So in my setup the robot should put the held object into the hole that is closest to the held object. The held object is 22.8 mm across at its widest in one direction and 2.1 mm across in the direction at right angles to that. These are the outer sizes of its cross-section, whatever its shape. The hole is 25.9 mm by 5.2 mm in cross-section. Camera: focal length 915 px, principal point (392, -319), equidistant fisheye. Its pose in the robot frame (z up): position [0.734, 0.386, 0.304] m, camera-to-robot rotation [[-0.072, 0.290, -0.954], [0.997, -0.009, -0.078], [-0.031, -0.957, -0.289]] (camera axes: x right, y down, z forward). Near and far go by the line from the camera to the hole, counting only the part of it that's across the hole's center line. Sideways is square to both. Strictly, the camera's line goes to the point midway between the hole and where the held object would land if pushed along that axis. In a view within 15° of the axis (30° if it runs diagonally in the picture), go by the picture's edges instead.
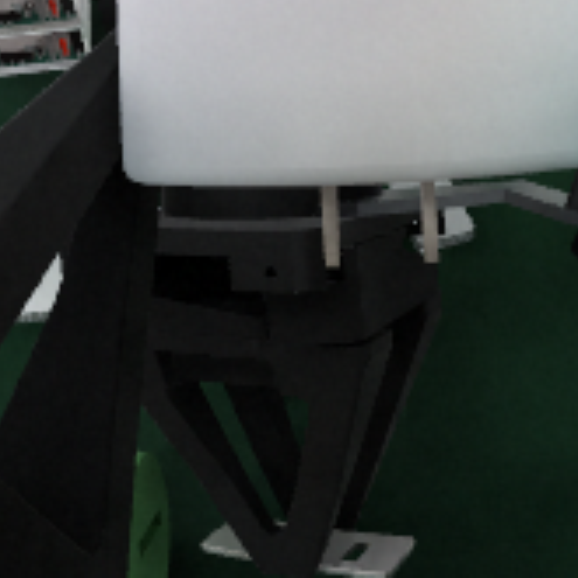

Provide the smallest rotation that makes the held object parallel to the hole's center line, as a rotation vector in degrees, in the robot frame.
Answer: [-12, -2, 15]

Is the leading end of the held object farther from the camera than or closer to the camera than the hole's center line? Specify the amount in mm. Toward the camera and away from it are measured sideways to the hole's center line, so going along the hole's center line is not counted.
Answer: Can't tell exactly from this view: somewhere between 10.0 mm closer and 6.0 mm farther. I'd look again from closer, or from another side.

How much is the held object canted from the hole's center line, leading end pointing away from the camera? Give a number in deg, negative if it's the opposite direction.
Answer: +17

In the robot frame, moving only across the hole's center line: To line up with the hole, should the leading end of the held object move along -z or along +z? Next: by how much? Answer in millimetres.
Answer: Unclear from this view: somewhere between 4.0 mm -z and 7.0 mm +z. I'd look again from closer, or from another side.

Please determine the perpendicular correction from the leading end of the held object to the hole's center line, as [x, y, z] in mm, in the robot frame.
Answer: [3.1, 0.4, 3.3]

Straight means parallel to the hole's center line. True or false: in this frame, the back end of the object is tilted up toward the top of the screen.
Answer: False

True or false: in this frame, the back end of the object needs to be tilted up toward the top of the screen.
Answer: True

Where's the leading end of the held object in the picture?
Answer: (219, 531)

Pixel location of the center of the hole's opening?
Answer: (150, 533)

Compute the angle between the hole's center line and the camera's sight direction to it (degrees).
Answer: 77°

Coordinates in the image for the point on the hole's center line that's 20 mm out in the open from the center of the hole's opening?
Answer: (224, 537)

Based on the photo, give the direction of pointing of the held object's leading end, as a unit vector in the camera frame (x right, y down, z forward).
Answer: [-0.95, 0.17, 0.25]

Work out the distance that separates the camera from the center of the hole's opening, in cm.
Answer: 28.2 cm

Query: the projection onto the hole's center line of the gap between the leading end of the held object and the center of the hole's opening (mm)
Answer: 17.9 mm

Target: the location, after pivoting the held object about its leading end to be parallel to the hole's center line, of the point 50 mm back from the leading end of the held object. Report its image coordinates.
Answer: (408, 528)

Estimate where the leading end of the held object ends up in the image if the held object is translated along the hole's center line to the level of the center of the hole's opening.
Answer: (153, 528)
